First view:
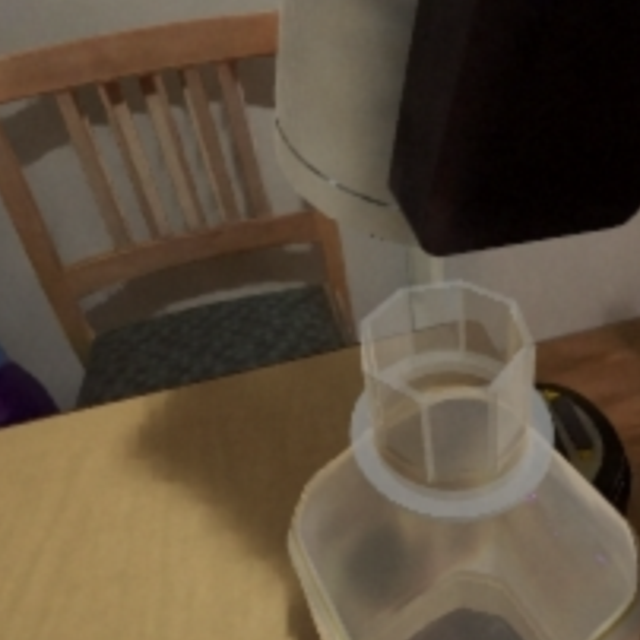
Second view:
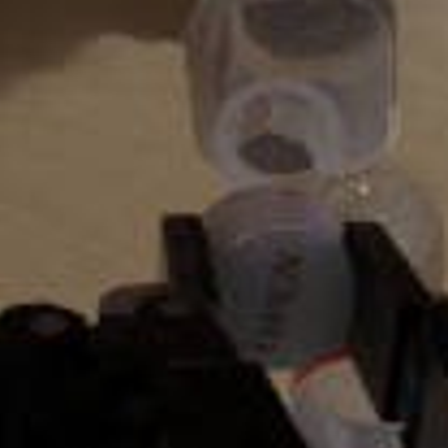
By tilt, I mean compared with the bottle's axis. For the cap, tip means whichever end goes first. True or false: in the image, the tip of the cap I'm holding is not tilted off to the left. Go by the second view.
False

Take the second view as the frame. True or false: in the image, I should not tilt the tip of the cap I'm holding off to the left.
True

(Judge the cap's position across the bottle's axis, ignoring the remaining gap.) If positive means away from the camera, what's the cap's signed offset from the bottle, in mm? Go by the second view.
+2 mm

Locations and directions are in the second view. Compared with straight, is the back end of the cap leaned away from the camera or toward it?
Toward the camera

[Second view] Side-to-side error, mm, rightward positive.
2 mm
